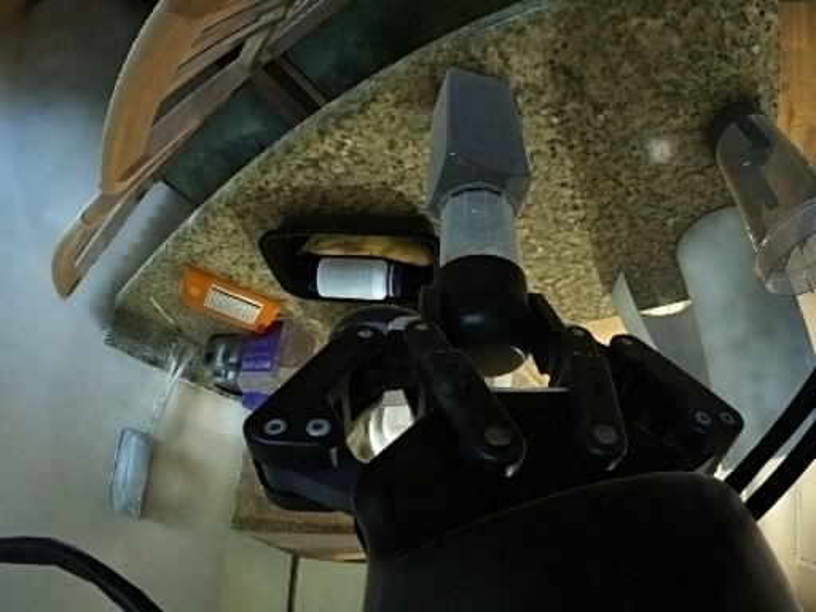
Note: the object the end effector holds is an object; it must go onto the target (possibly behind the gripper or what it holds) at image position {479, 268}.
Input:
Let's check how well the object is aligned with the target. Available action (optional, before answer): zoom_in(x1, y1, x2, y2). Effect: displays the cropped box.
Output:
zoom_in(380, 230, 580, 430)
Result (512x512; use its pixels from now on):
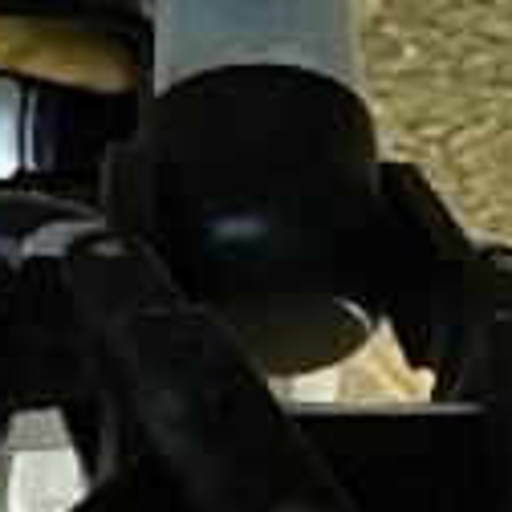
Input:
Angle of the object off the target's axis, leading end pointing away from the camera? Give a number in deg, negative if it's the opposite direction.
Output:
+3.6
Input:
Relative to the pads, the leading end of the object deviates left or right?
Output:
Right
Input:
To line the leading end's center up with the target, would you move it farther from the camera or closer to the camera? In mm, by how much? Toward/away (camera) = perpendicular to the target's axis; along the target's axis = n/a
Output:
0.4 mm farther
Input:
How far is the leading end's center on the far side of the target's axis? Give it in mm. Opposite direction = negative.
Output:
-0.4
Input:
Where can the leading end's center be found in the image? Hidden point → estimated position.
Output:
(255, 142)
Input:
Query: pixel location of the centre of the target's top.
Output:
(255, 100)
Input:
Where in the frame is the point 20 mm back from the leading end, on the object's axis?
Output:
(258, 232)
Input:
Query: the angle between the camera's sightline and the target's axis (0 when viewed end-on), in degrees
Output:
54.8
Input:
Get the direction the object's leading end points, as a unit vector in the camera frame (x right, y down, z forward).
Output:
[0.08, -0.84, 0.54]
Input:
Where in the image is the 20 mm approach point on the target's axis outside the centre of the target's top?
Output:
(257, 188)
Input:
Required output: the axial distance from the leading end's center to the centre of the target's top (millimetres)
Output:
10.1
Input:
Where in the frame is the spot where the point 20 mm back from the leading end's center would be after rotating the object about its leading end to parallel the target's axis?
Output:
(256, 236)
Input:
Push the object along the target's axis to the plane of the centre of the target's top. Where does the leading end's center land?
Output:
(254, 99)
